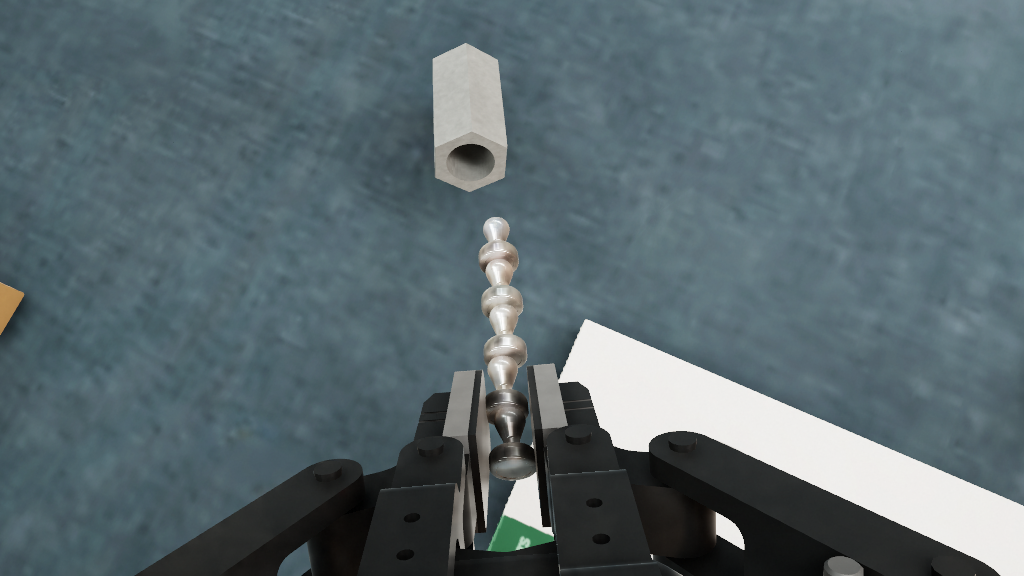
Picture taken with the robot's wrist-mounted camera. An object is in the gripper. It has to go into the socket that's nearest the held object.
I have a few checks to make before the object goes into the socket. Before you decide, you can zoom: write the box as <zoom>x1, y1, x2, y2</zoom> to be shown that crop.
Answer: <zoom>340, 50, 630, 340</zoom>
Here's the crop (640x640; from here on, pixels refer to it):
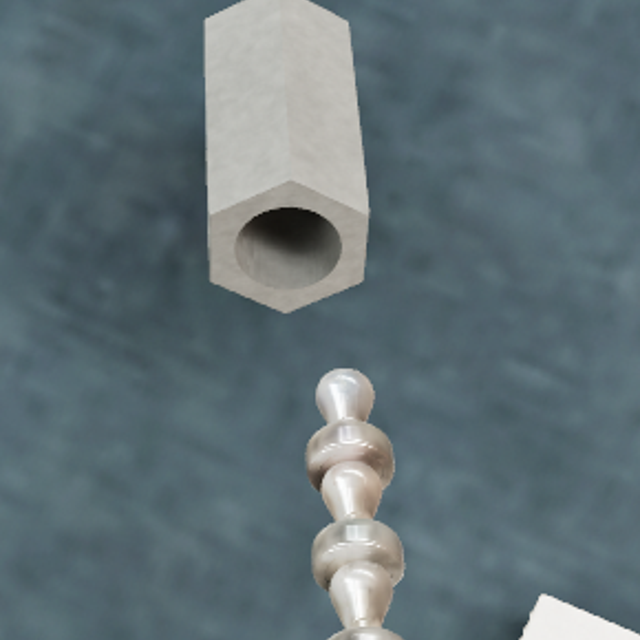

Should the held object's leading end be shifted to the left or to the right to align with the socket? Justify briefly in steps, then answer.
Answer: Leading end at [343, 382], socket at [288, 249]
Gap along the axis ≈ 26.5 mm
Pushed straight in, it lands at [331, 246]
Its miss has a component of 43.7 px to the right
Scale that way ≈ 7.02 px/mm
Offset = 43.7 / 7.02 = 6.2 mm
Answer: Left

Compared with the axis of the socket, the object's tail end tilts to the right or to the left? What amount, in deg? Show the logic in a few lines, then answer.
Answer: Leading end at [343, 382]
30 mm back along its center line: [356, 560]
If it were straight, that would be at [359, 561]
The difference has a component of 3.2 px to the left
At about 8.2 px/mm, that's 3.2 / 8.2 = 0.4 mm
Its tail end leans asin(0.4 / 30) = 1° that way, so its leading end points to the right
Answer: Left, 1°
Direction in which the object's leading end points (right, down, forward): [-0.06, -0.78, 0.63]
